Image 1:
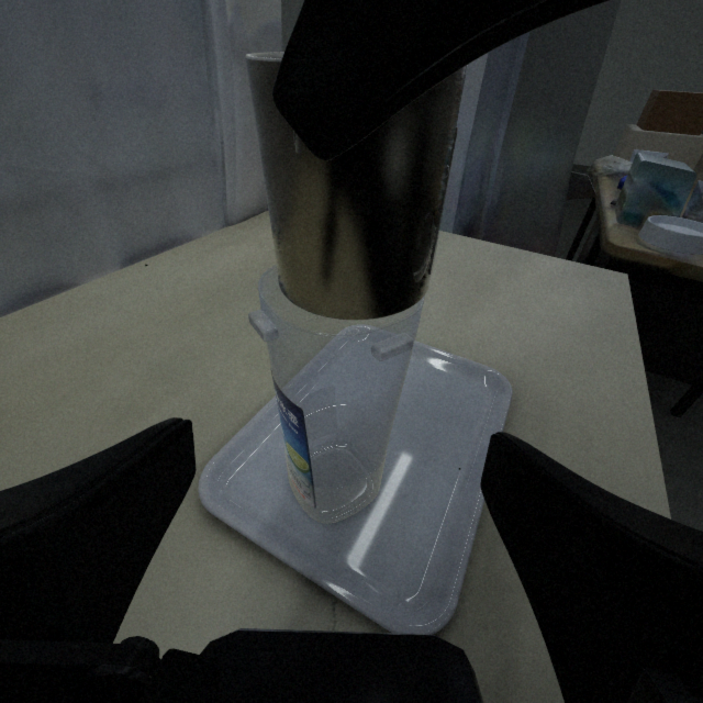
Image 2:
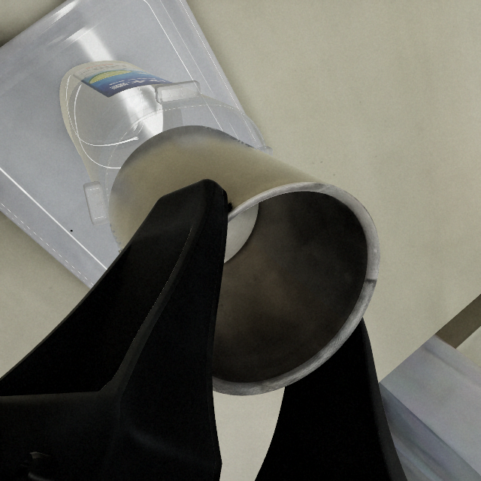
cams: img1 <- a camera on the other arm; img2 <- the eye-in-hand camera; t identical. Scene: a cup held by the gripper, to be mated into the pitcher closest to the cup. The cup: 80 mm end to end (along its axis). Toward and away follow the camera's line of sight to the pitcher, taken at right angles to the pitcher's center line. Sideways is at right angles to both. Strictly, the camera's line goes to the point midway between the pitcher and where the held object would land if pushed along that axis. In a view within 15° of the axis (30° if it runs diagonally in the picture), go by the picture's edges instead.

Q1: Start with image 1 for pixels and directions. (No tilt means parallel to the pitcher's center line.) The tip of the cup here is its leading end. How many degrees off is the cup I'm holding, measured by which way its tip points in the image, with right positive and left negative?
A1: 3°
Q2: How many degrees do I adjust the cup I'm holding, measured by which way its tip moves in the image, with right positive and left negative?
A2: -3°
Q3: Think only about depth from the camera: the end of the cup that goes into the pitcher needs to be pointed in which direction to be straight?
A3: Toward the camera
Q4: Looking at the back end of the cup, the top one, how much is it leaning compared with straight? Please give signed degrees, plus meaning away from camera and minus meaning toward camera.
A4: -3°
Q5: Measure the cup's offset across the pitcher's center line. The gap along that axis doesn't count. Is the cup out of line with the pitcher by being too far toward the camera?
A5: Yes
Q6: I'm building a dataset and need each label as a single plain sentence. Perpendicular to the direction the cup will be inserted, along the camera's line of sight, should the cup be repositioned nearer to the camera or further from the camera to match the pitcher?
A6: It should be repositioned further from the camera.
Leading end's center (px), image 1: (354, 276)
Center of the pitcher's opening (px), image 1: (340, 285)
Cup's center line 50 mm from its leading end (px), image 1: (355, 158)
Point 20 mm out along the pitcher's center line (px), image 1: (342, 245)
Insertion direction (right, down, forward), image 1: [-0.05, 0.78, 0.62]
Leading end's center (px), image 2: (189, 206)
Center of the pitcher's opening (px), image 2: (195, 190)
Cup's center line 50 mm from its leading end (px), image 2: (240, 254)
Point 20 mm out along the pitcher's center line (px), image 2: (213, 207)
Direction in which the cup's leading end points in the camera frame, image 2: [-0.44, -0.40, 0.80]
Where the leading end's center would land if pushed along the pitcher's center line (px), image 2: (184, 200)
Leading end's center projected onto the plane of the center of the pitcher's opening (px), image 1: (353, 288)
